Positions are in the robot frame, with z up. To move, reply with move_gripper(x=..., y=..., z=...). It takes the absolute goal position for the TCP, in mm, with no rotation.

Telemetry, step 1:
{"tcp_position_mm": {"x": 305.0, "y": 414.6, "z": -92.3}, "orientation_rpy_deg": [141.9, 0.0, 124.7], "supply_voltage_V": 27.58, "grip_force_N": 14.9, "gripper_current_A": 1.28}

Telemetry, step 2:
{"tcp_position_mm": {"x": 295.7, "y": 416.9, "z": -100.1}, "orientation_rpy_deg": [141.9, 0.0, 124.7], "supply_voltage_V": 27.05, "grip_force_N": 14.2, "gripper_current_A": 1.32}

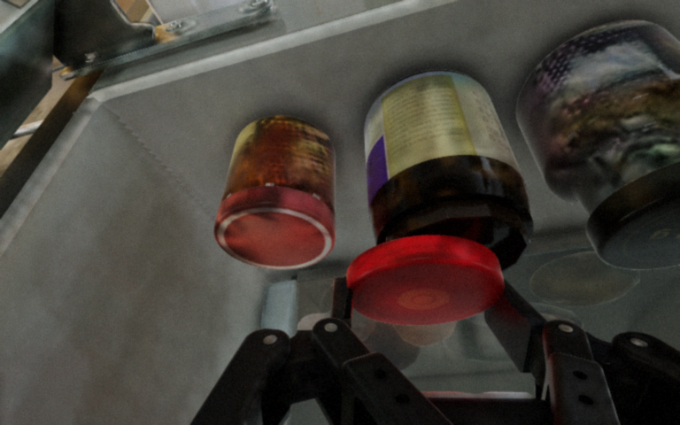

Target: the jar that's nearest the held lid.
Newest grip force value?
14.2 N
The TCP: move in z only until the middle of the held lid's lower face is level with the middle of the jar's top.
move_gripper(x=295.7, y=416.9, z=-102.7)
